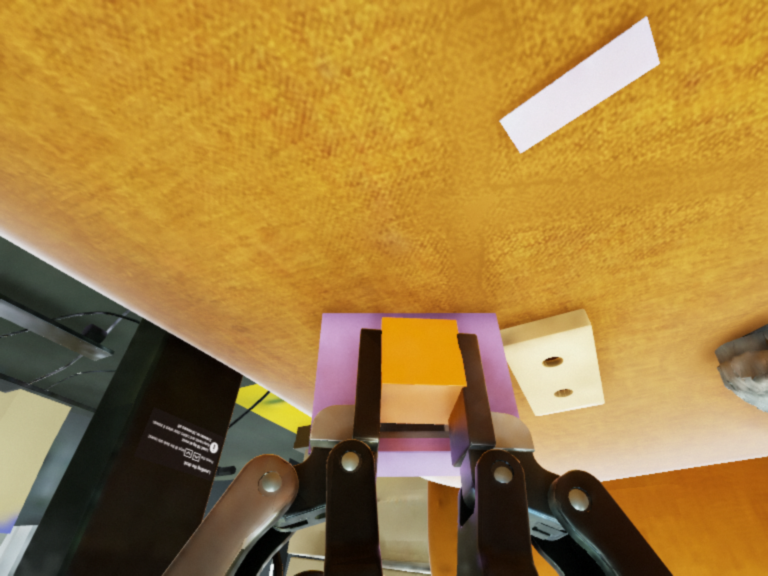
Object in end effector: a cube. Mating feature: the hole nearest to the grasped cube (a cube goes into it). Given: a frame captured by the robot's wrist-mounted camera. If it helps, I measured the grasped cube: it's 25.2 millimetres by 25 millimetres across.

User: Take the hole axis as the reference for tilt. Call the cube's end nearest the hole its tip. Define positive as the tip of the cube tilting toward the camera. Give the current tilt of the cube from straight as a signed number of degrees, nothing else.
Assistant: 6
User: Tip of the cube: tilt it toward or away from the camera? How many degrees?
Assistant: Away, 6°
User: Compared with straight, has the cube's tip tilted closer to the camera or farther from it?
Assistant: Closer to the camera.
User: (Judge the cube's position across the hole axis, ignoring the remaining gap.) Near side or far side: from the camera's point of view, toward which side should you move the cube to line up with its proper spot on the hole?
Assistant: Far side
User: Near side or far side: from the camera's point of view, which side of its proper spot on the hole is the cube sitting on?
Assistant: Near side
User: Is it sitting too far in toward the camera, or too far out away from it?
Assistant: Too far in toward the camera
